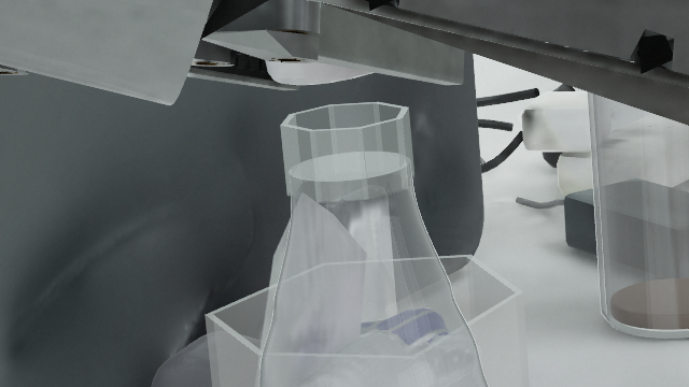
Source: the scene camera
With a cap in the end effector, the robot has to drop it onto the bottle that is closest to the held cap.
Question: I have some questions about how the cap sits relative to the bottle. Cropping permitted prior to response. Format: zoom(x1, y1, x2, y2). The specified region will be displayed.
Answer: zoom(240, 0, 470, 230)
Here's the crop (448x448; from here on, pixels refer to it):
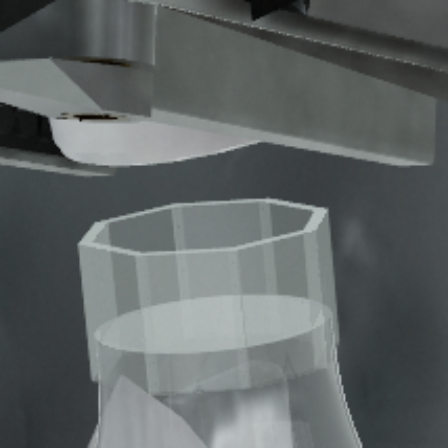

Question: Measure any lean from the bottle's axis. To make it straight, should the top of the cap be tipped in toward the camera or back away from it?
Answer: It should be tipped 3 degrees back away from the camera.

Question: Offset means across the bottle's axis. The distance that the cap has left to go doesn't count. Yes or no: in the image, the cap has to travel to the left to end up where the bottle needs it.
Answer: Yes

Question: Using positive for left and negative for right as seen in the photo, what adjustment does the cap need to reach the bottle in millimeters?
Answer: +1.5 mm

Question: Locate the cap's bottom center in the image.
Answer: [207, 123]

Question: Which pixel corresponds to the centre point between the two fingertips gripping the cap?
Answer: [246, 70]

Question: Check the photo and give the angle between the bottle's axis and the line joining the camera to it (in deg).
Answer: 78

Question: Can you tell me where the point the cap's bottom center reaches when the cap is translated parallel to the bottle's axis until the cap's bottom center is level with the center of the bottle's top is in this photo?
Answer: [215, 222]

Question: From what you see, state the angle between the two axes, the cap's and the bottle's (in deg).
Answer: 8
